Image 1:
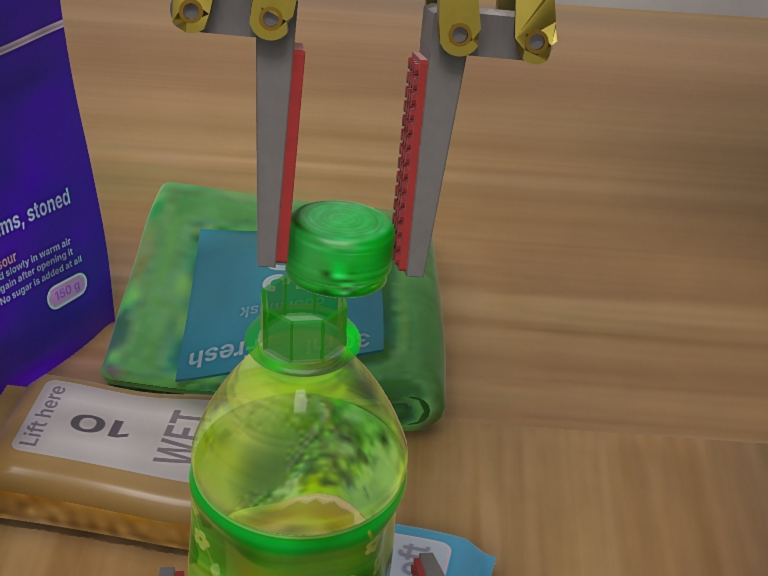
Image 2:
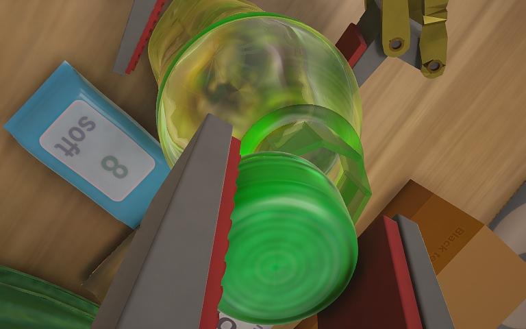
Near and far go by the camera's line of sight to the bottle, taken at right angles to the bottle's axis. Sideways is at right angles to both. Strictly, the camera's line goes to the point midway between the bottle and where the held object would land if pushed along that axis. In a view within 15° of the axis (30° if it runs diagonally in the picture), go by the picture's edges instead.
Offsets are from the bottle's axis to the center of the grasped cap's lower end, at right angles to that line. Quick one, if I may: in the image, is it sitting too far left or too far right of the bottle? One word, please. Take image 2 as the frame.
left

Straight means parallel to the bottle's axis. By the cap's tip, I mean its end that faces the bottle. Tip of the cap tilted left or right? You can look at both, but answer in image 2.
Right
